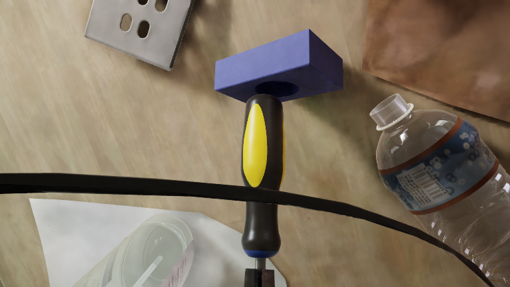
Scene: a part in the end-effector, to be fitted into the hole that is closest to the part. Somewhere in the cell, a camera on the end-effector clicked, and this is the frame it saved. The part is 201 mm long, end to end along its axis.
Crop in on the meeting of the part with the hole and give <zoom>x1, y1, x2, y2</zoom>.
<zoom>190, 50, 320, 180</zoom>
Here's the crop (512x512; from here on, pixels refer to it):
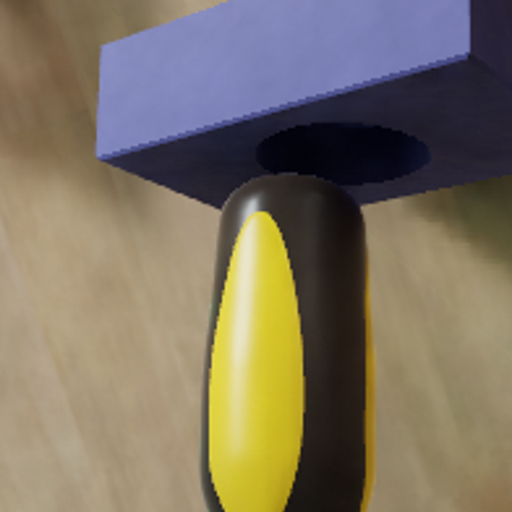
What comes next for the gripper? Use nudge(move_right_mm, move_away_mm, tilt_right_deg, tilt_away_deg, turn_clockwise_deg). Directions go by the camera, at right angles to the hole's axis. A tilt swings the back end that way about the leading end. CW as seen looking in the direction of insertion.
nudge(8.0, -1.7, 0, 4, 0)
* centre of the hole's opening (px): [341, 156]
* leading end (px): [292, 186]
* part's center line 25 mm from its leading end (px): [288, 331]
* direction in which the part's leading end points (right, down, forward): [0.03, -0.97, 0.26]
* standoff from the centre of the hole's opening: 4.7 mm
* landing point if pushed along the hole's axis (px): [292, 159]
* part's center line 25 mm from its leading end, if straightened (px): [289, 334]
